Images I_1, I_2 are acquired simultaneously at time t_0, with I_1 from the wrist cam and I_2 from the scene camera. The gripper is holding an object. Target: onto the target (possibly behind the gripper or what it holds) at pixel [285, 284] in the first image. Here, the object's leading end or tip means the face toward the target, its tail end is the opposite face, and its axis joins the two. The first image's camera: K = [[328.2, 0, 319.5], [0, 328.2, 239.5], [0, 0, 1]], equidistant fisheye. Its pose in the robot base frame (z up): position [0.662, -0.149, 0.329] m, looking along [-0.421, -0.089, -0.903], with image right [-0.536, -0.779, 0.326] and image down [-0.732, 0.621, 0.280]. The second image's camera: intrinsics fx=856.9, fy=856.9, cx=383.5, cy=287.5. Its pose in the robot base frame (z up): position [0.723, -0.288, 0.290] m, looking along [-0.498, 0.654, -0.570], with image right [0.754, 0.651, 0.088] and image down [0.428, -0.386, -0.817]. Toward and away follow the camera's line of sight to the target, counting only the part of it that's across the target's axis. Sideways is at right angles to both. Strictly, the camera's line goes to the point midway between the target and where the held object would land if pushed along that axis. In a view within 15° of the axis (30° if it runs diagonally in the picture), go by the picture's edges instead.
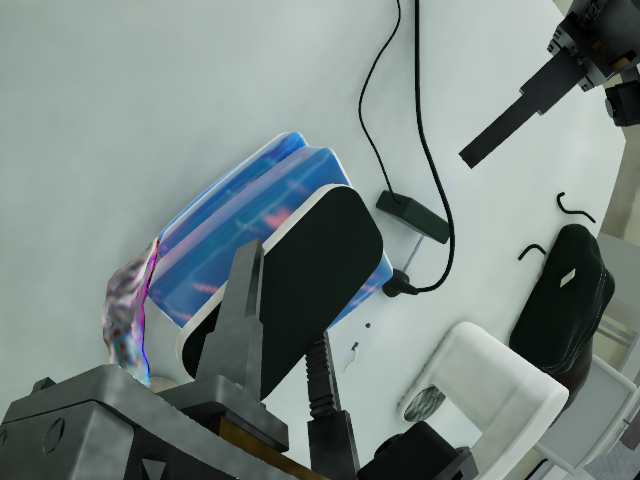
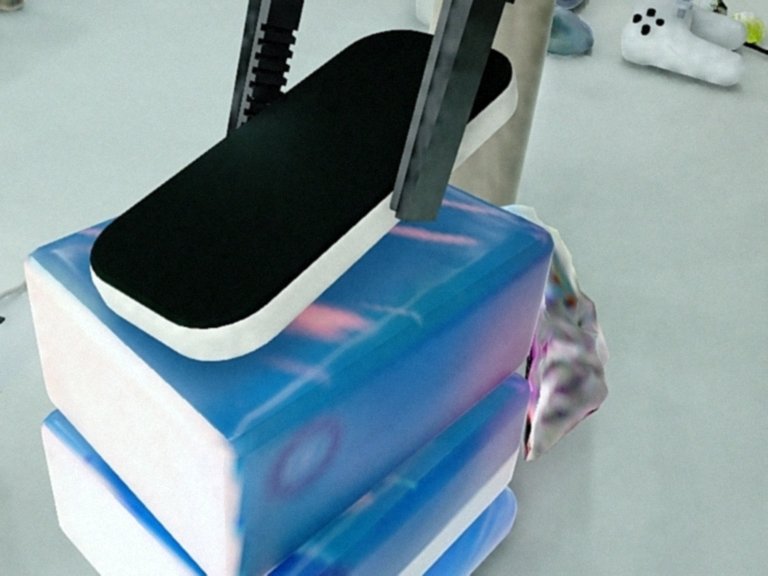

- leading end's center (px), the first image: [284, 291]
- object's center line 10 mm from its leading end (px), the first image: [294, 297]
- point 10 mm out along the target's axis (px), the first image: [289, 291]
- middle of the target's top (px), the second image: [298, 242]
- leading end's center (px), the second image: [324, 189]
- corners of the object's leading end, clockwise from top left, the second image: [82, 295], [389, 56], [539, 95], [228, 386]
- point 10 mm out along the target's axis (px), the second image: [299, 213]
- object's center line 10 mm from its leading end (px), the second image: [315, 160]
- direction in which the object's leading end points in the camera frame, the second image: [0.18, 0.71, 0.68]
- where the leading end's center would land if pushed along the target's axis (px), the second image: [320, 251]
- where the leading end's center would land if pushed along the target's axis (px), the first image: [276, 276]
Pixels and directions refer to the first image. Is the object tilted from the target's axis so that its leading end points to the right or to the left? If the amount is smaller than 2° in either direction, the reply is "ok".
left
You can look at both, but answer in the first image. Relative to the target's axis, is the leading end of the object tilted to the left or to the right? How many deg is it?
17.8° left
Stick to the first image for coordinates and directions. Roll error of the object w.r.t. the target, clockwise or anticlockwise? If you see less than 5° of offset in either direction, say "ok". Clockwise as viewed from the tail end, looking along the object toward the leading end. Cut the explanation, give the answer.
ok
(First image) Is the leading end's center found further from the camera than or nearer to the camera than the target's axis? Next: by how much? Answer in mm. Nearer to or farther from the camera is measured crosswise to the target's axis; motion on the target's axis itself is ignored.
7.1 mm nearer
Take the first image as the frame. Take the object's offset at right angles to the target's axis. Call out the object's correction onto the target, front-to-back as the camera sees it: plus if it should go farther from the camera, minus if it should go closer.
+7.1 mm
